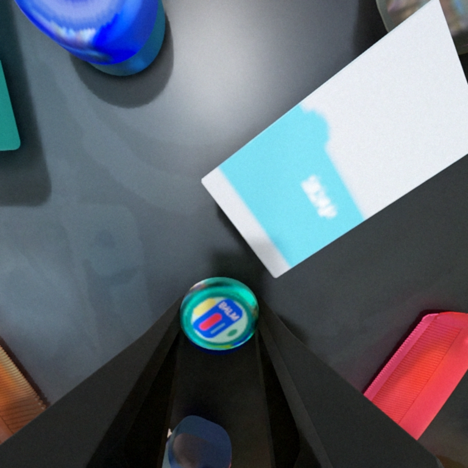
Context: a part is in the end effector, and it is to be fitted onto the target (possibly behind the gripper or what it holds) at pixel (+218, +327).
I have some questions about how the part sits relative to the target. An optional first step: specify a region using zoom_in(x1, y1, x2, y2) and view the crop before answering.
zoom_in(130, 230, 290, 390)
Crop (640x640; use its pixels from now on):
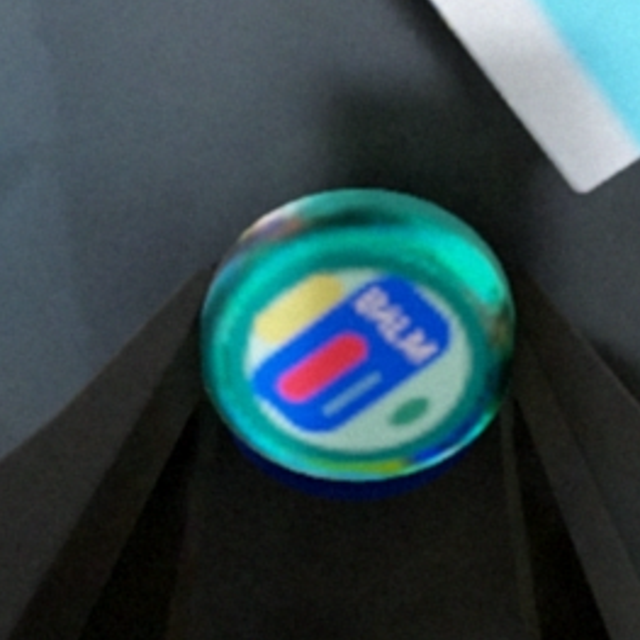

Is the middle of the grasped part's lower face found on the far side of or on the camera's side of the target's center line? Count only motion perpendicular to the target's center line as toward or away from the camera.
Camera's side

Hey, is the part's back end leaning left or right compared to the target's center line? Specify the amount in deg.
Right, 1 degree

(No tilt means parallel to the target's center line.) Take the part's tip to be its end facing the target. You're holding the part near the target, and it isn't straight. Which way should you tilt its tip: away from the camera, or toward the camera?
away

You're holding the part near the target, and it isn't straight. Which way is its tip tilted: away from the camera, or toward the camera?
toward
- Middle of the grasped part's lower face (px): [360, 324]
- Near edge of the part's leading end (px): [367, 189]
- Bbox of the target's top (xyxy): [217, 271, 492, 500]
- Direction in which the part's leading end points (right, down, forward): [-0.04, -0.33, 0.94]
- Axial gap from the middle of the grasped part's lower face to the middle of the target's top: 4 mm
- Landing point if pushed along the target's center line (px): [361, 305]
